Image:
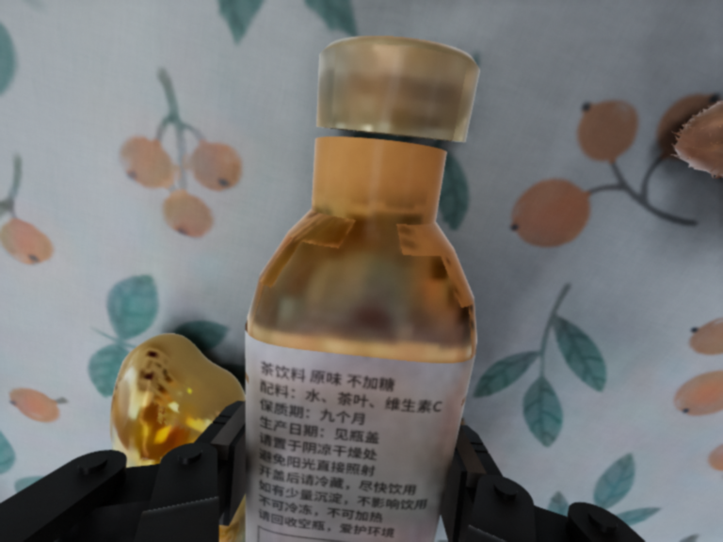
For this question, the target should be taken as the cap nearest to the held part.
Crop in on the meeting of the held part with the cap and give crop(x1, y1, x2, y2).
crop(200, 90, 650, 540)
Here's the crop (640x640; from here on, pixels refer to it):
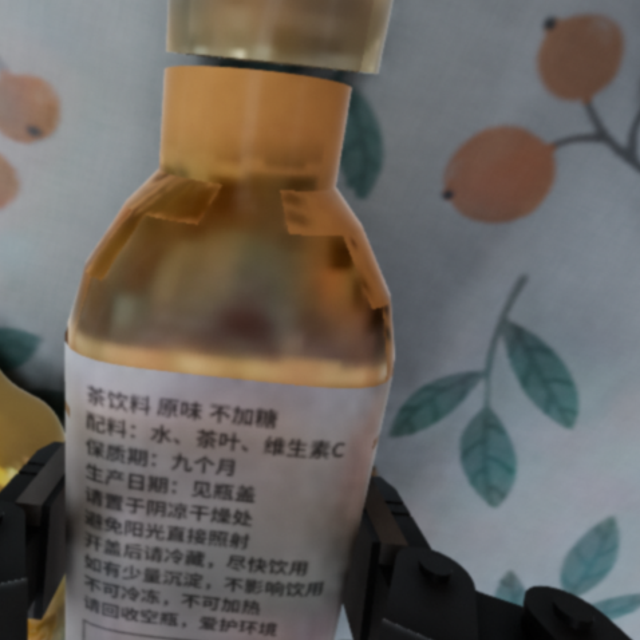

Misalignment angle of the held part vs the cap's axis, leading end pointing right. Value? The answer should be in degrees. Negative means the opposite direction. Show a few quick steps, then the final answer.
Leading end at [257, 80]
50 mm back along its center line: [231, 322]
If it were straight, that would be at [231, 311]
The difference has a component of 1.3 px right
At about 4.45 px/mm, that's 1.3 / 4.45 = 0.3 mm
Its back end leans asin(0.3 / 50) = 0° that way
=> 0

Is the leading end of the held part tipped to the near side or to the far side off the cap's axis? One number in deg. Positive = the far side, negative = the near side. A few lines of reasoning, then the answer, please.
If it were straight, the held part would be seen about 91° from end-on
It's seen about 85° from end-on
Its back end leans 91 - 85 = 6° to the near side, so its leading end points to the far side
=> 6

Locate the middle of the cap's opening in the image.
[271, 62]

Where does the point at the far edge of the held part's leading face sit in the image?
[257, 87]

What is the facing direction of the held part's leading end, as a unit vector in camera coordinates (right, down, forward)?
[0.10, -0.96, -0.28]

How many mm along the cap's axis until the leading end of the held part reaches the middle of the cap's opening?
3.3 mm

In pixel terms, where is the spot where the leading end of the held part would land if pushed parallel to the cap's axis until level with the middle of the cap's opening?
[259, 61]

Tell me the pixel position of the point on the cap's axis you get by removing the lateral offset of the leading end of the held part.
[268, 81]

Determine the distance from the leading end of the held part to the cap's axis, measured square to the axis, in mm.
3.4 mm
